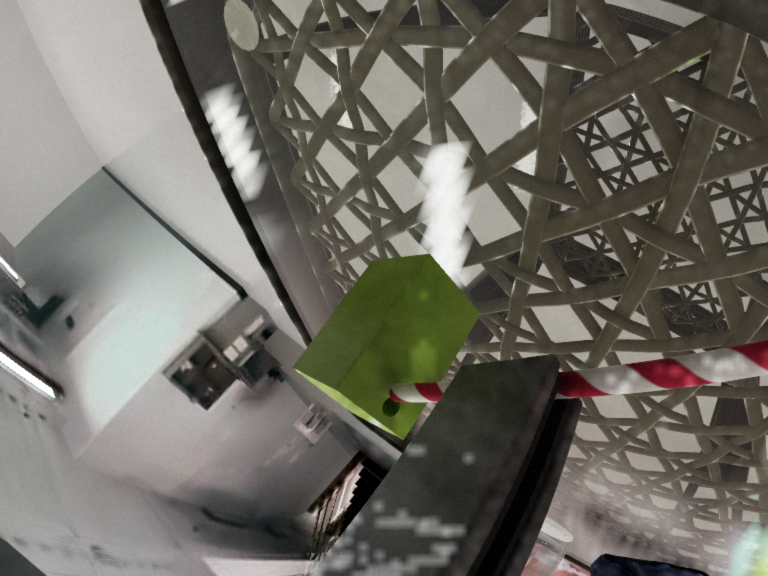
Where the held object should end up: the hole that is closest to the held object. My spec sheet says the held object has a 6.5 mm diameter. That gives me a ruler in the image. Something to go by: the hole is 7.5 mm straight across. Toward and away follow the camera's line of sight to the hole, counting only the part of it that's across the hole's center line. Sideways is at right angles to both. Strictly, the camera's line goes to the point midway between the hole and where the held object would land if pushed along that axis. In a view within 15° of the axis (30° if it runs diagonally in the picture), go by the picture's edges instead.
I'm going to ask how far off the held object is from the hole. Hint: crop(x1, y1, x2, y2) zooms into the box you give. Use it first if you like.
crop(340, 340, 440, 440)
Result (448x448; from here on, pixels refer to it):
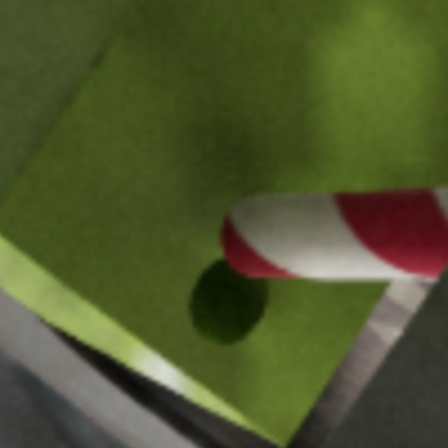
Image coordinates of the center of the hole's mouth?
[229, 300]
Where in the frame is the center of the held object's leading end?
[253, 236]
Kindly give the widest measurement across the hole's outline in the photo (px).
93
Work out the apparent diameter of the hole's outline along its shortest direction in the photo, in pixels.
74
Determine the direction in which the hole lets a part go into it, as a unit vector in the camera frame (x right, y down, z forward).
[-0.54, 0.00, 0.84]
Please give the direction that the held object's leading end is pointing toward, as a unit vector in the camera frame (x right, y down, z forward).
[-0.59, 0.21, 0.78]
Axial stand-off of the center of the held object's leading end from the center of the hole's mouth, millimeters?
1.7 mm
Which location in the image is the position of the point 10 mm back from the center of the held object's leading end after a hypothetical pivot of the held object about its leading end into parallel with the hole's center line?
[329, 264]
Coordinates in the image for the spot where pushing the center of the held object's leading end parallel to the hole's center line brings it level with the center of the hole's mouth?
[241, 231]
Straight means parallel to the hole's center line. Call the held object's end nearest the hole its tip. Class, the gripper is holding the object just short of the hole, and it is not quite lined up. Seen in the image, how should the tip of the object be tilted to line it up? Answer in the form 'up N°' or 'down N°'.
up 13°
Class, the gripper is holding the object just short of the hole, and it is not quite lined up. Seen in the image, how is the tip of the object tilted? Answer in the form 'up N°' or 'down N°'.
down 13°
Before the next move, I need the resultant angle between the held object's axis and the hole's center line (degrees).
13
